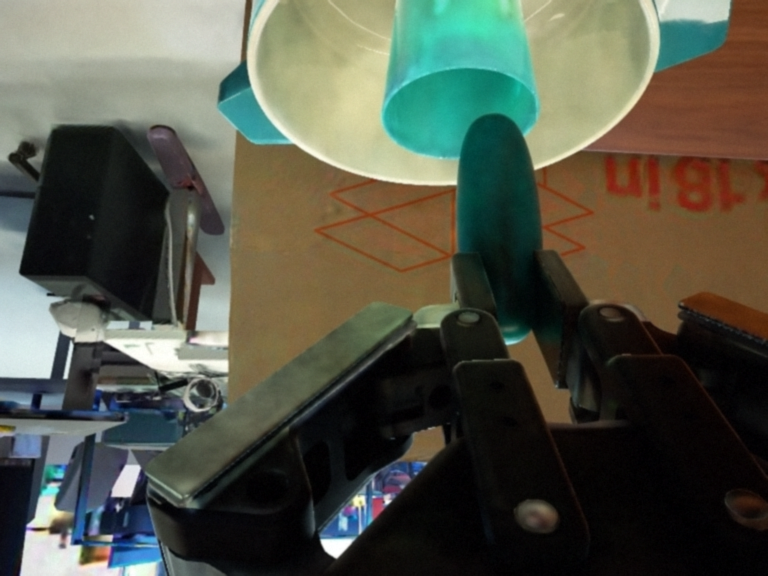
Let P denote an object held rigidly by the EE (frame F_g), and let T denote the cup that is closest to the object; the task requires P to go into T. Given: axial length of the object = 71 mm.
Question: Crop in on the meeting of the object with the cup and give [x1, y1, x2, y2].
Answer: [200, 0, 620, 420]
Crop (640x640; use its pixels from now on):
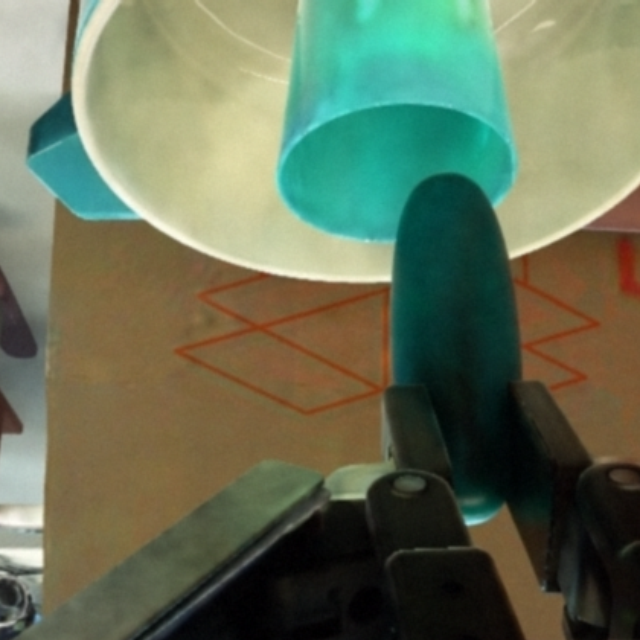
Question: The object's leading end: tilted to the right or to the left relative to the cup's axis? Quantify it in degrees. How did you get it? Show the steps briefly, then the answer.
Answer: Leading end at [444, 181]
50 mm back along its center line: [457, 413]
If it were straight, that would be at [455, 412]
The difference has a component of 1.8 px to the right
At about 5.5 px/mm, that's 1.8 / 5.5 = 0.3 mm
Its tail end leans asin(0.3 / 50) = 0° that way
Answer: 0°
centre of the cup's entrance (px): [395, 180]
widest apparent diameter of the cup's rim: 231 px
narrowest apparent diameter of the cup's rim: 134 px
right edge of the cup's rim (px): [512, 170]
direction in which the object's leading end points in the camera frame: [0.01, -0.95, 0.32]
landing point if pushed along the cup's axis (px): [443, 176]
